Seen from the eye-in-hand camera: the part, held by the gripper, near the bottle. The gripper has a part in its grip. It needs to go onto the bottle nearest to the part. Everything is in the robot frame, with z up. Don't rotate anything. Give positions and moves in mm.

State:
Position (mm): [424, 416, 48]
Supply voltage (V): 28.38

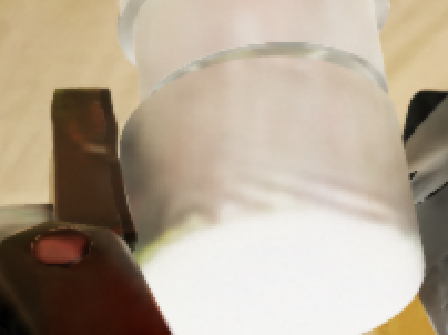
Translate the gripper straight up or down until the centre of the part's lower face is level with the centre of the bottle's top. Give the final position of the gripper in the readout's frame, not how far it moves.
[424, 416, 44]
